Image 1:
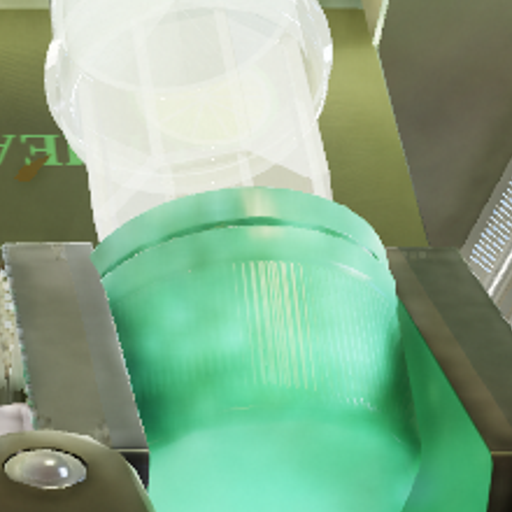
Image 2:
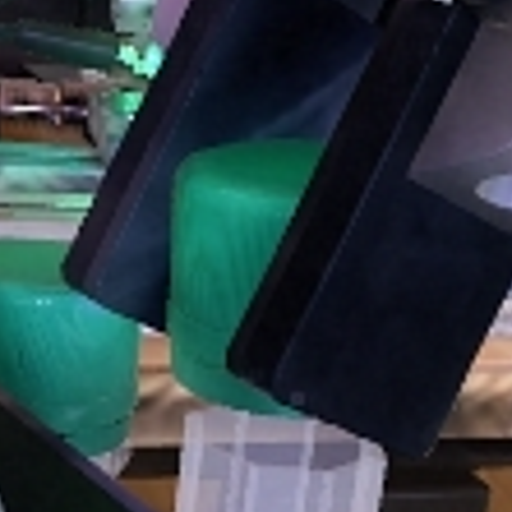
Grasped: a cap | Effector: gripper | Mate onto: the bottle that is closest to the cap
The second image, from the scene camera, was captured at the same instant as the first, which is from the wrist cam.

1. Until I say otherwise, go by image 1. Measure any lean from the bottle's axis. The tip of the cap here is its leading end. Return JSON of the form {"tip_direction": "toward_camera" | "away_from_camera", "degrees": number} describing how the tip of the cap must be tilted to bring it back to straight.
{"tip_direction": "away_from_camera", "degrees": 5}
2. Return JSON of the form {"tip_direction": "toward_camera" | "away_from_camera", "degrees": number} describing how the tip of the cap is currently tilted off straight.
{"tip_direction": "toward_camera", "degrees": 5}
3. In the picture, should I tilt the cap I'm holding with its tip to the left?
Yes
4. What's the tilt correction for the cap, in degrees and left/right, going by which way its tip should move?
2° left
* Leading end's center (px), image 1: (229, 283)
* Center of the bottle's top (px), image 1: (215, 227)
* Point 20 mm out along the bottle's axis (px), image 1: (248, 411)
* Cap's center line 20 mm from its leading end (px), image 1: (257, 491)
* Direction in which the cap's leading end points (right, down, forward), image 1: [0.00, -0.82, 0.58]
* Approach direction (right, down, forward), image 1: [-0.01, -0.76, 0.65]
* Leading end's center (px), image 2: (298, 371)
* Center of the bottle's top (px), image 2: (285, 436)
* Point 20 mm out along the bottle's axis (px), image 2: (311, 243)
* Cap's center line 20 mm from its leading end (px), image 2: (308, 175)
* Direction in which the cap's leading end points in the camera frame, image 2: [-0.06, 0.94, 0.35]
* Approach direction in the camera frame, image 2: [-0.14, 0.94, 0.31]
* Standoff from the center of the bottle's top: 0.0069 m
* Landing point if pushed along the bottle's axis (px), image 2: (289, 436)
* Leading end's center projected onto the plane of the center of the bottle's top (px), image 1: (218, 223)
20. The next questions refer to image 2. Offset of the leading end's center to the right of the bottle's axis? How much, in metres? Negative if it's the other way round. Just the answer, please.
+0.0004
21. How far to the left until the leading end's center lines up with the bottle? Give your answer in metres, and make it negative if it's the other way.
+0.0004
